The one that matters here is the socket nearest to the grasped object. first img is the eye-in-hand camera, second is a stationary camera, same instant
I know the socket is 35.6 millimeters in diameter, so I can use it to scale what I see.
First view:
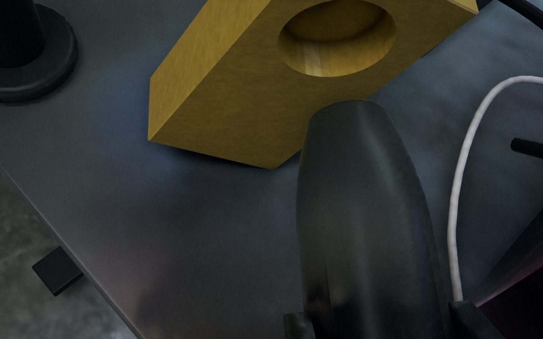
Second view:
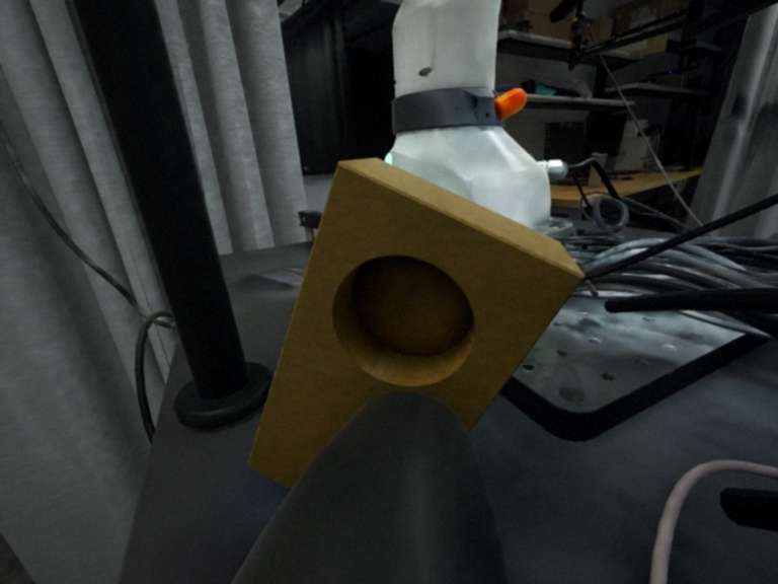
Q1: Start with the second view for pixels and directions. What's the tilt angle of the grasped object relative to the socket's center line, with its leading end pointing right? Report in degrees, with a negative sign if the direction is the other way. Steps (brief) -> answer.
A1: Leading end at (412, 431)
20 mm back along its center line: (392, 524)
If it were straight, that would be at (388, 519)
The difference has a component of 5.6 px right
At about 6.07 px/mm, that's 5.6 / 6.07 = 0.9 mm
Its rear end leans asin(0.9 / 20) = 3° that way, so its leading end points left
Answer: -3
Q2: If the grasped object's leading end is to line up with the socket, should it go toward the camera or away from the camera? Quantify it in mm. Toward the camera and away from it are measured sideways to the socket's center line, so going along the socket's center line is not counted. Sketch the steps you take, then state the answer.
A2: The second view: leading end at (412, 431), socket at (399, 325)
The first view: leading end at (346, 116), socket at (336, 41)
Let g be the gap along the axis, d the offset away from the second view's camera, and s the offset to the right in the second view
s ≈ 11.0 mm
In the second view it looks 19.5 mm out along the axis: 0.51 g + 0.85 d - 0.11 s = 19.5
In the first view it looks 23.5 mm out along the axis: 0.78 g + 0.5 d + 0.37 s = 23.5
Solving: g = 15.1 mm, d = 15.3 mm
Answer: Toward, 15.3 mm
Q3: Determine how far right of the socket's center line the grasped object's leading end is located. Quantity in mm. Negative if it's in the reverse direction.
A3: 11.0
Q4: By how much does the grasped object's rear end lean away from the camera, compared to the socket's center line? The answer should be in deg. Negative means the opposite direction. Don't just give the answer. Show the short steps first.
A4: Leading end at (412, 431)
20 mm back along its center line: (392, 524)
If it were straight, that would be at (388, 519)
The difference has a component of 3.6 px away from the camera
At about 3.71 px/mm, that's 3.6 / 3.71 = 1.0 mm
Its rear end leans asin(1.0 / 20) = 3° that way, so its leading end points toward the camera
Answer: 3
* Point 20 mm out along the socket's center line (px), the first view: (344, 97)
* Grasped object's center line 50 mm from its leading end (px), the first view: (369, 273)
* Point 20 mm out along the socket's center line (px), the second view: (376, 373)
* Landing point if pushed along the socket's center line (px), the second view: (423, 388)
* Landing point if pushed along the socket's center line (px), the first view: (341, 77)
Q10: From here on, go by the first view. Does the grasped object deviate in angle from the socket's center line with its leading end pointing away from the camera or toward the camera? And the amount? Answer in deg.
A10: Toward, 4°
